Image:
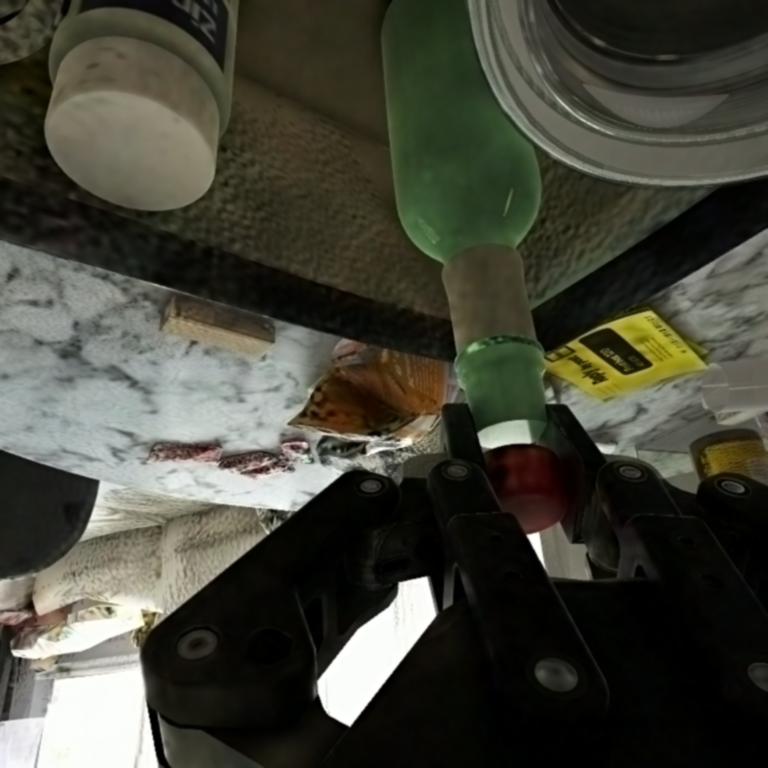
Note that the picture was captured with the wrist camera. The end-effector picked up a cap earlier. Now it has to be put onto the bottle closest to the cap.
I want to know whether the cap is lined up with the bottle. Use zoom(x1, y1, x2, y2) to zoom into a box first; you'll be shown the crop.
zoom(400, 380, 600, 580)
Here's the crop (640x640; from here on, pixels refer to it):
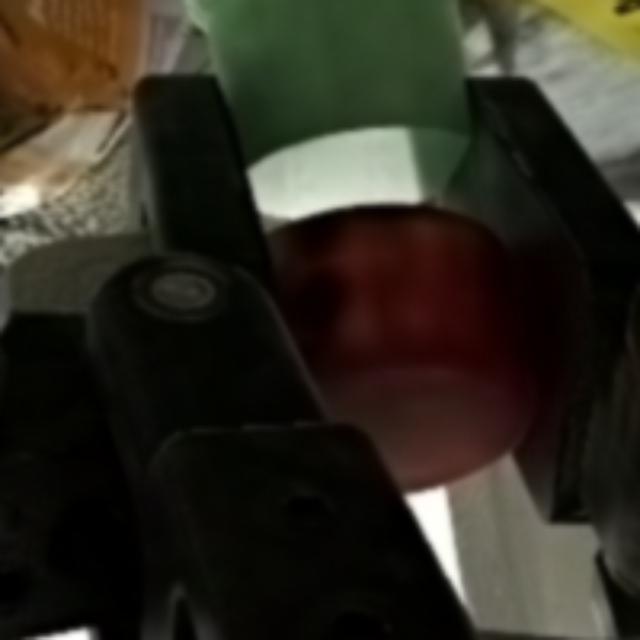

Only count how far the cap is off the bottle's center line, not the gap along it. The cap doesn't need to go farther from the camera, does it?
Yes, it does.

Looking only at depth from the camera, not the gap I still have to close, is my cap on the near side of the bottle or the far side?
It's on the near side.

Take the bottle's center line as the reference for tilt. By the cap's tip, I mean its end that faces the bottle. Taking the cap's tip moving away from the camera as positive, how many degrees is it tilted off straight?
15°

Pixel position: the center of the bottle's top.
(357, 176)

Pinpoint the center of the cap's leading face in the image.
(358, 285)

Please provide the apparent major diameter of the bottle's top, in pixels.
254 px

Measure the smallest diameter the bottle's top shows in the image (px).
86 px

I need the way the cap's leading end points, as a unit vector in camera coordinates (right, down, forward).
[-0.01, -0.76, 0.65]

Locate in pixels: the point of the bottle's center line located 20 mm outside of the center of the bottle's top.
(397, 402)

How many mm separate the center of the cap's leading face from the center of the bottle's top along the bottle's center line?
12.4 mm

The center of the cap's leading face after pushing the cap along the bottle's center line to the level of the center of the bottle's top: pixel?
(334, 142)
